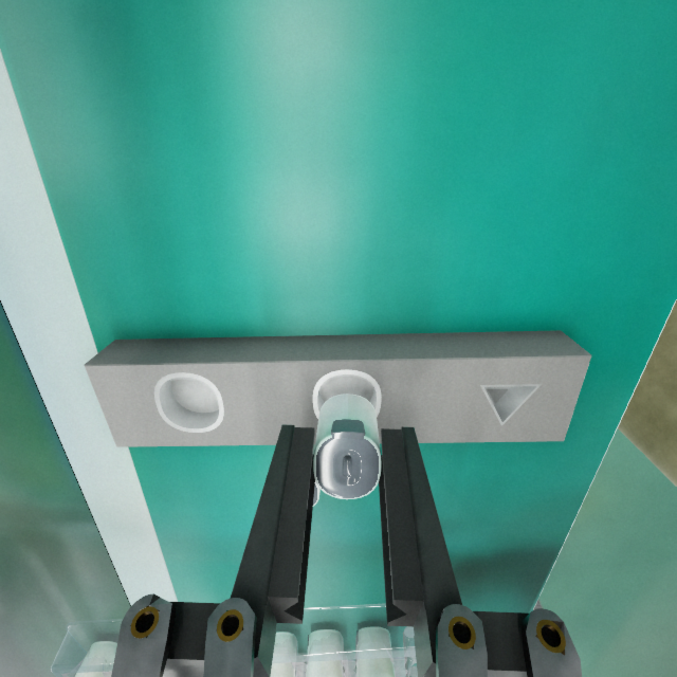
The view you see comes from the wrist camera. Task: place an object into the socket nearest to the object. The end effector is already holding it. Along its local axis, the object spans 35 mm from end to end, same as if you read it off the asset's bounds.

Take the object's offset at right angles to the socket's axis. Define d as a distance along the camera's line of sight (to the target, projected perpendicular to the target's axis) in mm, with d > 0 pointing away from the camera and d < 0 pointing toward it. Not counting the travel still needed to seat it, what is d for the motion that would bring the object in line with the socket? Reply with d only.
-5
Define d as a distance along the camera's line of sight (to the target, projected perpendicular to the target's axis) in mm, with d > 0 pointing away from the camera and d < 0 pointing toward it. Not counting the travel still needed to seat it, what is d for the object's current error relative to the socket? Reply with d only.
5
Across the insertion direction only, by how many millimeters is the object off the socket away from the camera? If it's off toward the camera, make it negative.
+5 mm
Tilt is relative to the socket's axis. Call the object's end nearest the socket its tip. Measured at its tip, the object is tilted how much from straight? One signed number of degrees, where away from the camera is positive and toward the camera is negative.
+12.3°
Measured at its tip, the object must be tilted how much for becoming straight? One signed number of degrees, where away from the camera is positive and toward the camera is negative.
-12.3°
